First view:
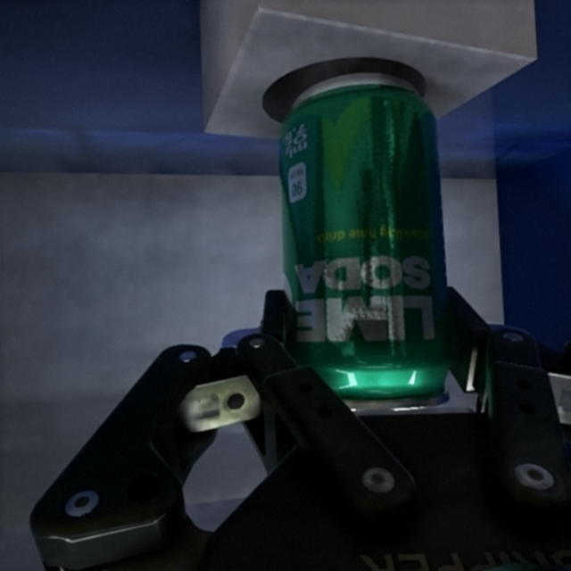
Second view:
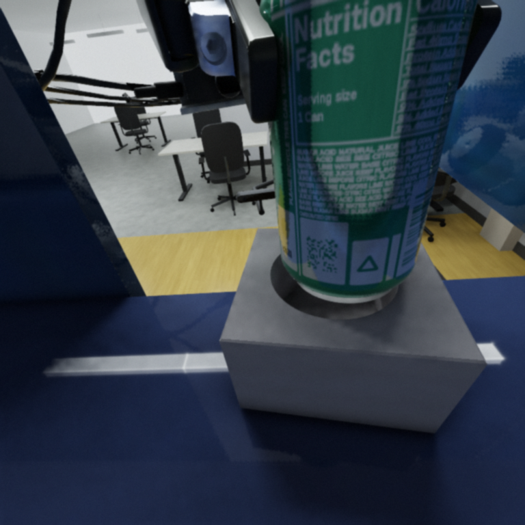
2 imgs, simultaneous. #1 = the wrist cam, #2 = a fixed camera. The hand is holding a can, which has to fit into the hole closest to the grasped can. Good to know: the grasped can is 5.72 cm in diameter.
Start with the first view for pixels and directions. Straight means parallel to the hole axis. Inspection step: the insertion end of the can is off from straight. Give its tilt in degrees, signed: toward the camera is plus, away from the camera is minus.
-5°

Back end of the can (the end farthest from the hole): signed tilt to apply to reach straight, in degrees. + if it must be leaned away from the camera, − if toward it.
5°

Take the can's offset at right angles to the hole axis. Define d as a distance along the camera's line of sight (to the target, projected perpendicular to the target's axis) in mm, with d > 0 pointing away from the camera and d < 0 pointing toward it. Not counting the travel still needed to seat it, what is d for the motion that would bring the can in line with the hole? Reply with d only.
-3.4

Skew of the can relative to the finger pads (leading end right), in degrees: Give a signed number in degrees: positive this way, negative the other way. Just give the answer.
0
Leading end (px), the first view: (354, 108)
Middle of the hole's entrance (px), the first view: (342, 100)
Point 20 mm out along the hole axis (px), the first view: (344, 154)
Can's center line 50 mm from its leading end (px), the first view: (360, 239)
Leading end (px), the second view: (343, 270)
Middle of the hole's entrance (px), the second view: (331, 271)
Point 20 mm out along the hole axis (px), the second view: (334, 236)
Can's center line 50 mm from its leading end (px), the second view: (349, 160)
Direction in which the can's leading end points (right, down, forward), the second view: [0.12, 0.83, 0.54]
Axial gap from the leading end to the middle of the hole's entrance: 0.0019 m
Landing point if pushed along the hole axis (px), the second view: (342, 273)
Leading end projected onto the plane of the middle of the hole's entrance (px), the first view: (353, 103)
